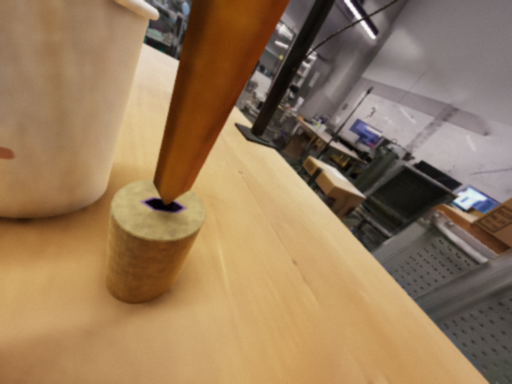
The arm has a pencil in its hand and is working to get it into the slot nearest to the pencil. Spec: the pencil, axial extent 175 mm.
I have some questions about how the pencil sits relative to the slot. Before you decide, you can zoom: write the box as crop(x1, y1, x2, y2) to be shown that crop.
crop(50, 80, 220, 250)
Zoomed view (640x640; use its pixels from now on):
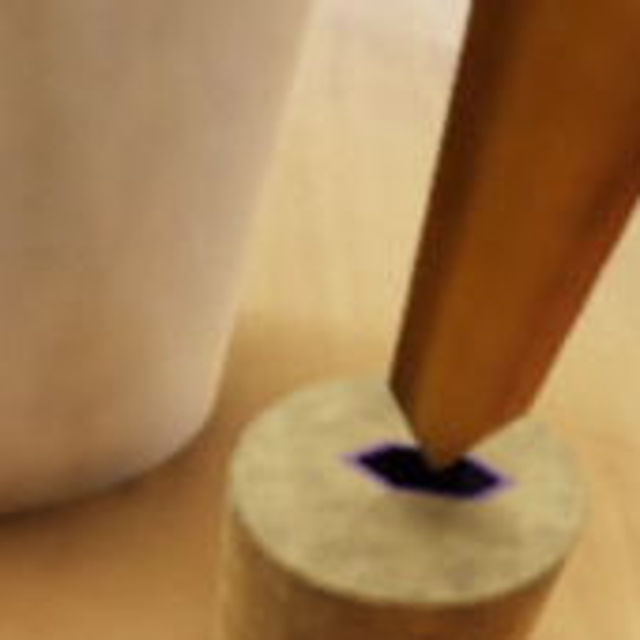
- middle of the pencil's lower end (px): (434, 470)
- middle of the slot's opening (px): (432, 471)
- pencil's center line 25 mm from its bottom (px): (483, 340)
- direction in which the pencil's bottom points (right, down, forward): [-0.52, 0.49, 0.70]
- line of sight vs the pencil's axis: 27 degrees
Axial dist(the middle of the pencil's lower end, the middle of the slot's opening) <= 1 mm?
yes
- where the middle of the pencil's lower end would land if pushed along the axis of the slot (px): (434, 473)
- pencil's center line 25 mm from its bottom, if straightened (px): (491, 280)
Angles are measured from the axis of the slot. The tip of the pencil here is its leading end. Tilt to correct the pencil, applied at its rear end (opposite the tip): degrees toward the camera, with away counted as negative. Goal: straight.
-19°
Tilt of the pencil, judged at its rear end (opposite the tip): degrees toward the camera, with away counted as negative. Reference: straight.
19°
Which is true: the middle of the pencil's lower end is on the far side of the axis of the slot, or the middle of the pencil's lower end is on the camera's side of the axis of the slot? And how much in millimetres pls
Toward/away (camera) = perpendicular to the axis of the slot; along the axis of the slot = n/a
0.2 mm to the camera's side
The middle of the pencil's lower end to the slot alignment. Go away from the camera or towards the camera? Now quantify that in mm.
0.2 mm away
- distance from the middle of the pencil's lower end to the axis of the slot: 0.3 mm
